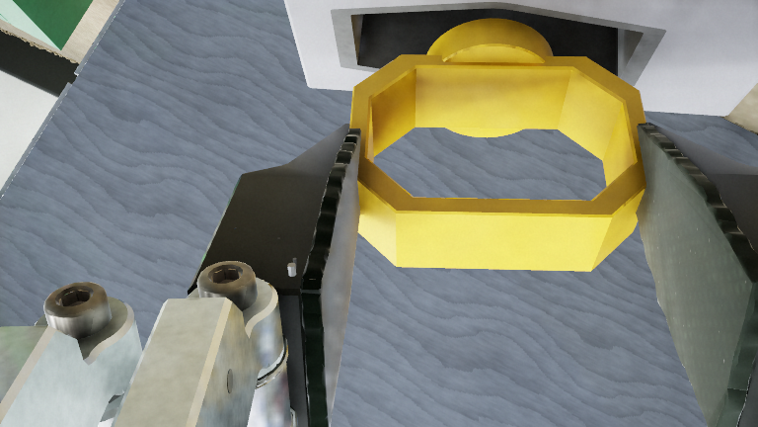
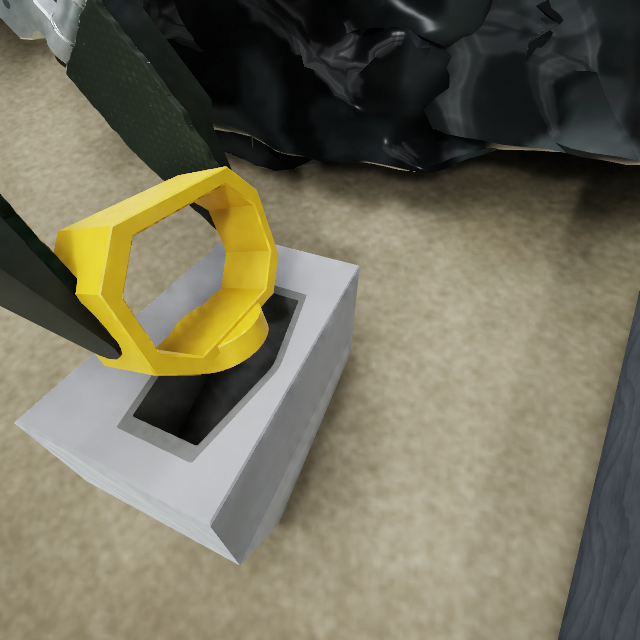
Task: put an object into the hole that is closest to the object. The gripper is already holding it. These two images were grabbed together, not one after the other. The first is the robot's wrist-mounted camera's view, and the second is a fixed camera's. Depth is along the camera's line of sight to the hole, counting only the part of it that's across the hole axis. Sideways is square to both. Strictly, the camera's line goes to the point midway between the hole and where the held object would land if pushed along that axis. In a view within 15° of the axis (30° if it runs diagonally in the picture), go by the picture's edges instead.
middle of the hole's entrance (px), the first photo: [490, 50]
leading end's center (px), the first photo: [487, 67]
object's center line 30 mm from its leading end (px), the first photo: [495, 197]
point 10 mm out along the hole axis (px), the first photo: [487, 98]
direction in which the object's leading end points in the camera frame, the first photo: [0.04, -0.82, 0.57]
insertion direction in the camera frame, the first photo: [0.10, -0.95, 0.31]
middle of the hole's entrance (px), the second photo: [227, 349]
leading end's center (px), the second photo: [225, 341]
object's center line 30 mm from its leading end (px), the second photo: [171, 236]
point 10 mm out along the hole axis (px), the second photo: [220, 324]
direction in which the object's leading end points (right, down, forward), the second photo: [0.24, 0.80, 0.56]
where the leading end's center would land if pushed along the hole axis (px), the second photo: [227, 350]
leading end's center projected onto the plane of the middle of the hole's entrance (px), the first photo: [488, 50]
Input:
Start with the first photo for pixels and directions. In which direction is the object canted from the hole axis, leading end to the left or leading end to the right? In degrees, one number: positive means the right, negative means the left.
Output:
-5
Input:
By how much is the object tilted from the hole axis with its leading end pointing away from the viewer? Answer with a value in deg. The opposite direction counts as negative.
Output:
+17
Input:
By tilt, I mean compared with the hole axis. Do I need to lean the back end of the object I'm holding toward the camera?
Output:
No.
